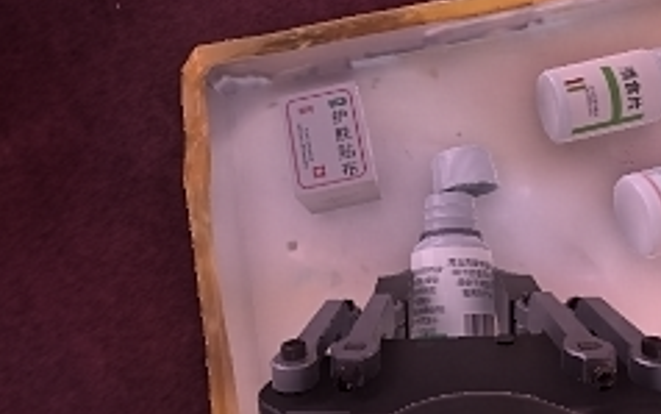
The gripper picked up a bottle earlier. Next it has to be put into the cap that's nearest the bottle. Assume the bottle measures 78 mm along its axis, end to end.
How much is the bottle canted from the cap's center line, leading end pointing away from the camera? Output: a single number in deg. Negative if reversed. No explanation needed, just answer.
4
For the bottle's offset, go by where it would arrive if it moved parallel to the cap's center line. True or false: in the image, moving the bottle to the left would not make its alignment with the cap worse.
False
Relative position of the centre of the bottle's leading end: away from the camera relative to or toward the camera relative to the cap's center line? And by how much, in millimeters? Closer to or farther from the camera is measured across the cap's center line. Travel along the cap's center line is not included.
Can't tell exactly from this view: somewhere between 17.0 mm toward and 4.0 mm away. I'd look again from closer, or from another side.
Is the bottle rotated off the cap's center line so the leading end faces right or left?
Right
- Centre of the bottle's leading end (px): (449, 199)
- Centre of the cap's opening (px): (467, 191)
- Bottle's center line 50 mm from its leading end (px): (453, 318)
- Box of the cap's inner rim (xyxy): [438, 182, 495, 199]
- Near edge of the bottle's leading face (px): (448, 191)
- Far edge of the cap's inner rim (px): (467, 198)
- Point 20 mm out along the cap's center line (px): (474, 236)
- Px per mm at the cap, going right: 2.3
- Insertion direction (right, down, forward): [-0.13, -0.95, 0.29]
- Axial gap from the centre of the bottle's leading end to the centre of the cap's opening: 3.1 mm
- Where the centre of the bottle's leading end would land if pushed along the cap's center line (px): (448, 192)
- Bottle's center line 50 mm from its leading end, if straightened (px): (468, 317)
